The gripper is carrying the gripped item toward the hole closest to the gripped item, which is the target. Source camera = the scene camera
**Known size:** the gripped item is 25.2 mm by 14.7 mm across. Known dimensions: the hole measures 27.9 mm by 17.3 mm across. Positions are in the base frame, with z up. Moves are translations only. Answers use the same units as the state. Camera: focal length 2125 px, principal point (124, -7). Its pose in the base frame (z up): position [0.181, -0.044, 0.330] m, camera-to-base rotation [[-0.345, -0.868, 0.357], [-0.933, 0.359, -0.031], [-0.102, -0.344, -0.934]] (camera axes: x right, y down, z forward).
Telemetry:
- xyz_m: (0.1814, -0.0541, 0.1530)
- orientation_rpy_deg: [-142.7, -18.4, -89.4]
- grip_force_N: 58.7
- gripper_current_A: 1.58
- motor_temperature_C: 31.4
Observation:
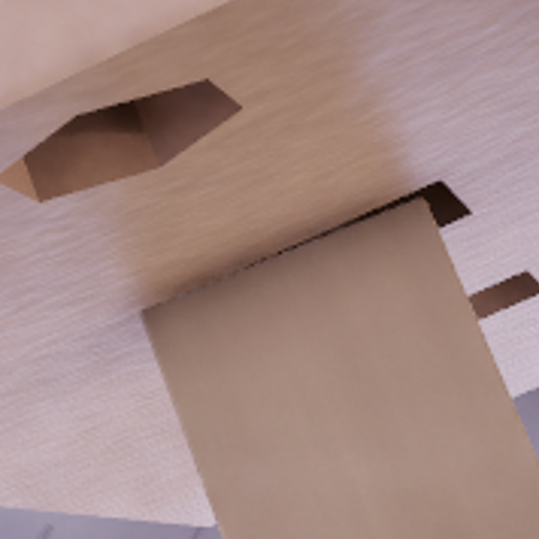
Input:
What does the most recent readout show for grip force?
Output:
58.7 N
